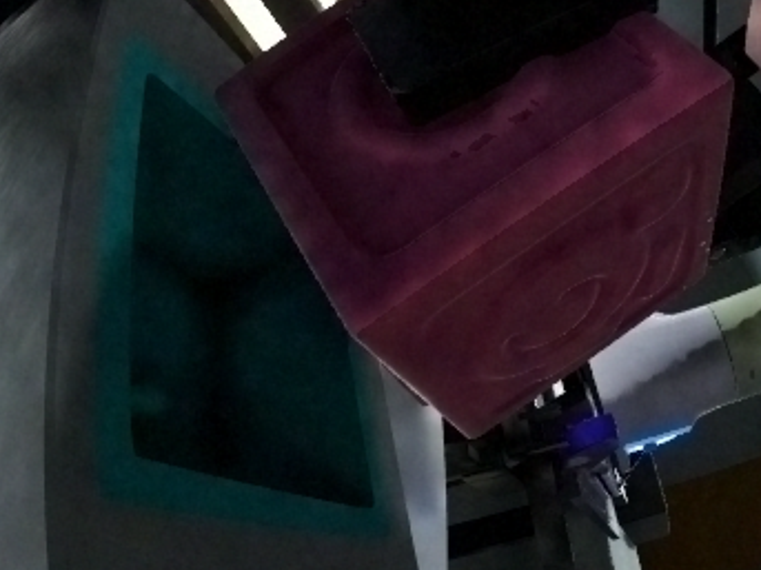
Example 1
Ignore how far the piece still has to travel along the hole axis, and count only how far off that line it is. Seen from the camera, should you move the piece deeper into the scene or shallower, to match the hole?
Shallower

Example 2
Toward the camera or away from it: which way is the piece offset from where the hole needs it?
Away

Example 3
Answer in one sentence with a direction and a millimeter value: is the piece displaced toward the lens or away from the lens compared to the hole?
It is displaced 9.2 mm away from the lens.

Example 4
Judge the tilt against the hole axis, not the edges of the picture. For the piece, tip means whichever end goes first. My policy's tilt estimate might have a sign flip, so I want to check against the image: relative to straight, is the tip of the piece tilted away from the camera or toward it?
The tip is tilted toward the camera.

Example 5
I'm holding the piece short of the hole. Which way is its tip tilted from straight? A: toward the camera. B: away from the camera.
A

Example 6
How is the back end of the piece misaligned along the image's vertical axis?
Tilted up

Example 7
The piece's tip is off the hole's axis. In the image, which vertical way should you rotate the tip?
Up

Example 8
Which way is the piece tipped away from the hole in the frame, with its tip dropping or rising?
dropping
